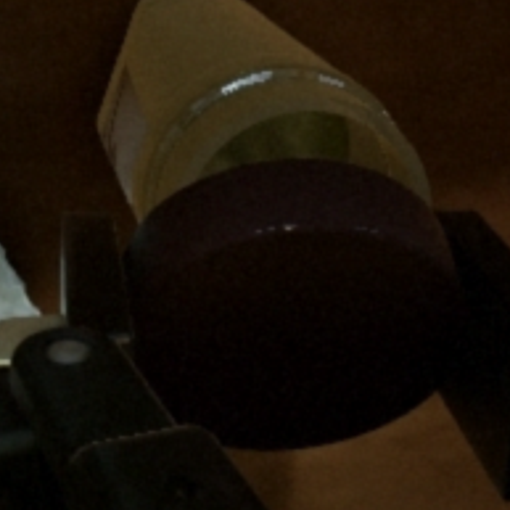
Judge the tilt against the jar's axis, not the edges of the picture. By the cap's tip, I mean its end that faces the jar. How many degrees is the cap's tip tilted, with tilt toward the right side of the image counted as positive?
3°

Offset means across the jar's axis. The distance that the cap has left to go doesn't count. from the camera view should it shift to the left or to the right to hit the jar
to the right

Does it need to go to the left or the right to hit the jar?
right

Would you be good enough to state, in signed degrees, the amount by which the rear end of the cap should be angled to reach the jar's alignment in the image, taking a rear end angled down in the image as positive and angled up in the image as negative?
-25°

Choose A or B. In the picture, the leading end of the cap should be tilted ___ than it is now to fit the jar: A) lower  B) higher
A

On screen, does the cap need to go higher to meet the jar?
Yes
